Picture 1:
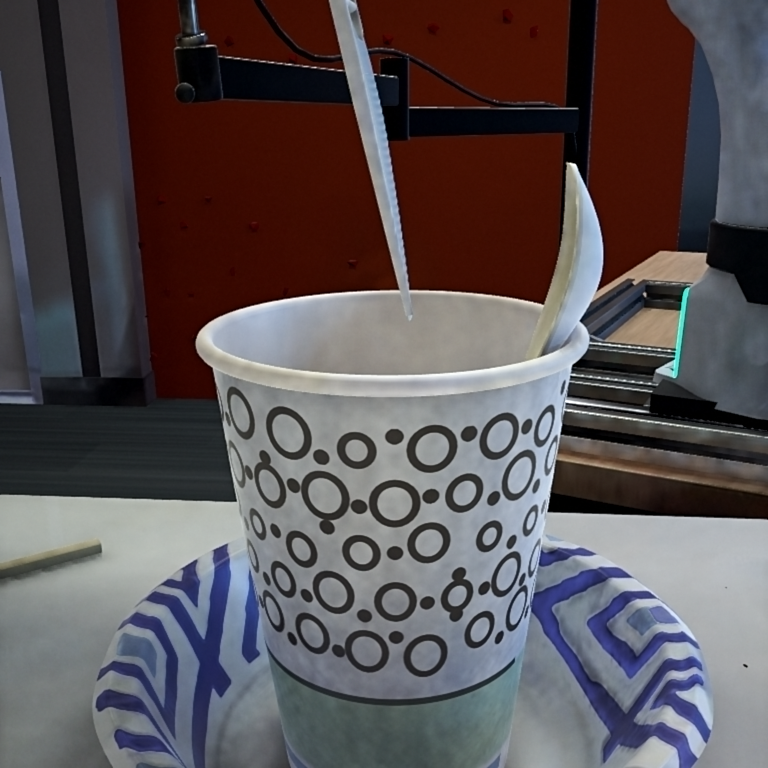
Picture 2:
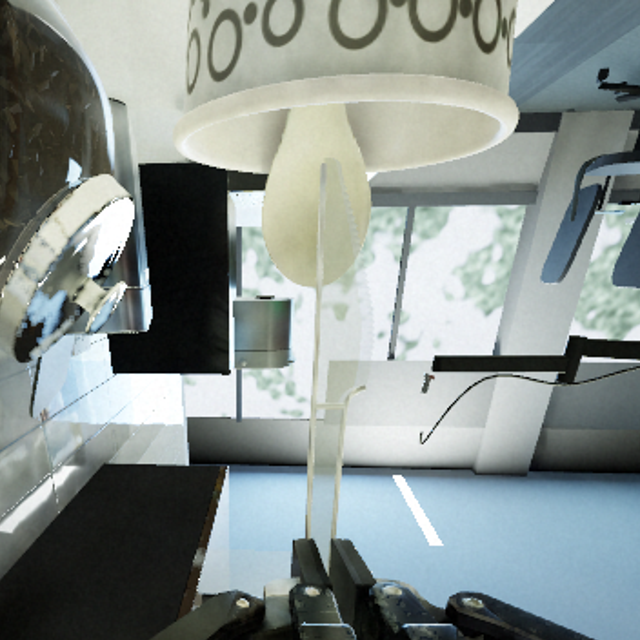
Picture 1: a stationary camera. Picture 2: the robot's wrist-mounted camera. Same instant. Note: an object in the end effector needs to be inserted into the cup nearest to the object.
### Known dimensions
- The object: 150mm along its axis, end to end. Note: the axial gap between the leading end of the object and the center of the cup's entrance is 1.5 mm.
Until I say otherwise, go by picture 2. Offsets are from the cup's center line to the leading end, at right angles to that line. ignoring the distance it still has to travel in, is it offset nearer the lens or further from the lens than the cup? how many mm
further from the lens, 5 mm

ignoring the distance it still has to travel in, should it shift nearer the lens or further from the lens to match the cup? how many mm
nearer the lens, 5 mm

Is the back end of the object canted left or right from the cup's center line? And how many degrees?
Right, 1°

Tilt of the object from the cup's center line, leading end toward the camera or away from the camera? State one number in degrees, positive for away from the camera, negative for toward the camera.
12
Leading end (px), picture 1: (410, 319)
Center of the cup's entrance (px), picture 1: (390, 325)
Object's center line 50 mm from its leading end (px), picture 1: (359, 96)
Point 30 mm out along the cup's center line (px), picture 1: (388, 193)
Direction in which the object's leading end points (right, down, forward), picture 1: [0.23, 0.94, 0.26]
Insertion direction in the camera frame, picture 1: [0.01, 0.96, 0.29]
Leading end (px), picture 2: (333, 157)
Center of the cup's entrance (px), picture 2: (334, 147)
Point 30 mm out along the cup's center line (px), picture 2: (325, 270)
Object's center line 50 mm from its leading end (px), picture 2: (322, 343)
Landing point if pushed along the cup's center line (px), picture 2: (333, 151)
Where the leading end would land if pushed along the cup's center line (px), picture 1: (410, 325)
